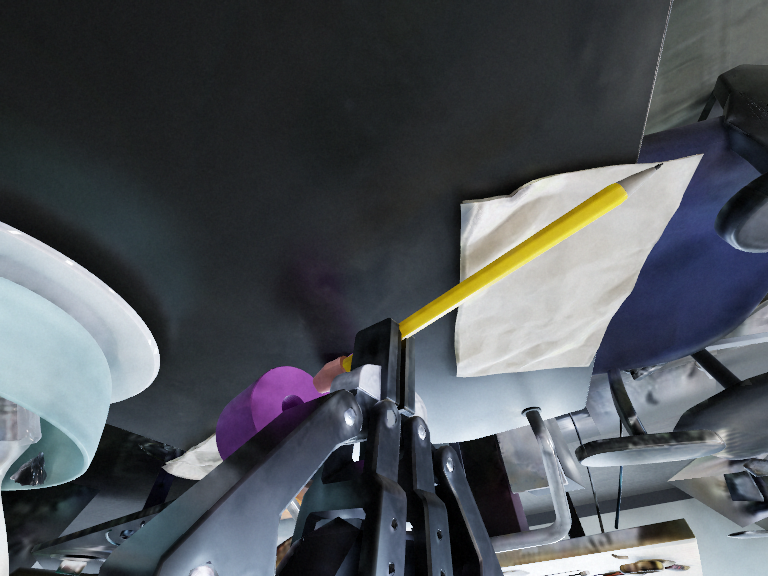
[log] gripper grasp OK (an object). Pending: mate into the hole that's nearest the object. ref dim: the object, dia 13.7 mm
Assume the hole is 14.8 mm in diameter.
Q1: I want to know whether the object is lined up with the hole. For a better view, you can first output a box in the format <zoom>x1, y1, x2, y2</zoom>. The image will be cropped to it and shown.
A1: <zoom>250, 350, 350, 450</zoom>
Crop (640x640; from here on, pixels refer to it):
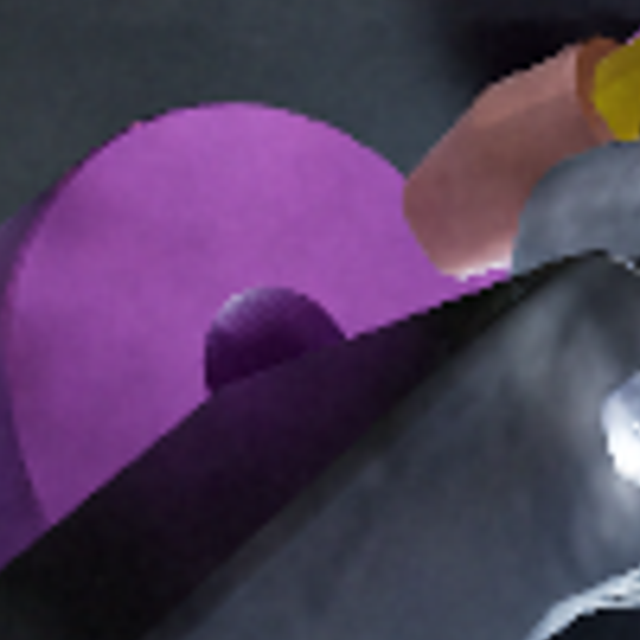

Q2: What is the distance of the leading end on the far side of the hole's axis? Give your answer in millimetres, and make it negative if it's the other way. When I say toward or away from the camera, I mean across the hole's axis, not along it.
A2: -0.4

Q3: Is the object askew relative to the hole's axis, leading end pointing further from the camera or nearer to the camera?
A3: nearer

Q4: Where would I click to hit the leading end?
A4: (425, 234)

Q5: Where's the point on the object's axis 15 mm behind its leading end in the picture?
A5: (559, 148)

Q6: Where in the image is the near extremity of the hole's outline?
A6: (217, 415)

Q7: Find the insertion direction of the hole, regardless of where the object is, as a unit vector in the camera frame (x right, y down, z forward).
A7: [-0.69, 0.55, 0.47]

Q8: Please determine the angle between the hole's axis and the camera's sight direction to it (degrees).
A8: 38

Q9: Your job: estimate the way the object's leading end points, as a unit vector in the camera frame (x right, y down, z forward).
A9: [-0.76, 0.55, 0.36]

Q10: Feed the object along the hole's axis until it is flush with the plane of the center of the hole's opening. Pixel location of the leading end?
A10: (261, 345)
